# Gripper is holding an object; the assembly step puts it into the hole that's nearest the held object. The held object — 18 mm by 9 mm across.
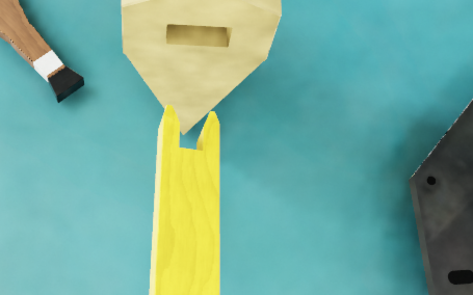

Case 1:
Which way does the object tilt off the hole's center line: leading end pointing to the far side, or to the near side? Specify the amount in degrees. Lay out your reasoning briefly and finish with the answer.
If it were straight, the object would be seen about 65° from end-on
It's seen about 54° from end-on
Its back end leans 65 - 54 = 11° to the near side, so its leading end points to the far side
So: Far side, 11°
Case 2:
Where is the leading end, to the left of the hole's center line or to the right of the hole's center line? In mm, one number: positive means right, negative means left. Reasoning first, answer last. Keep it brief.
Leading end at (188, 113), hole at (198, 35)
Gap along the axis ≈ 30.3 mm
Pushed straight in, it lands at (190, 32)
Its miss has a component of 8.1 px left
Scale that way ≈ 2.96 px/mm
Offset = 8.1 / 2.96 = 2.7 mm
So: -2.7
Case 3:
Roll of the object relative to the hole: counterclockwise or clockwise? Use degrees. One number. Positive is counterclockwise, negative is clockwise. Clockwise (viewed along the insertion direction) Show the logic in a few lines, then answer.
Across its leading end, its midline runs from (163, 109) to (213, 117)
Matched to the hole, that would run from (163, 112) to (214, 115)
So it's rolled about 8° clockwise
So: -8
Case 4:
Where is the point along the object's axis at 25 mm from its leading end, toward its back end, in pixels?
(187, 180)
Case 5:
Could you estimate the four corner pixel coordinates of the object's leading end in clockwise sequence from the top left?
(166, 103), (216, 110), (210, 123), (161, 116)
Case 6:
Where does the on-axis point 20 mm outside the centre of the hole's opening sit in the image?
(197, 88)
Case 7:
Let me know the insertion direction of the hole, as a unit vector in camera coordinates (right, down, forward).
[0.00, -0.92, 0.38]
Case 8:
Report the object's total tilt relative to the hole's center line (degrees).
11°
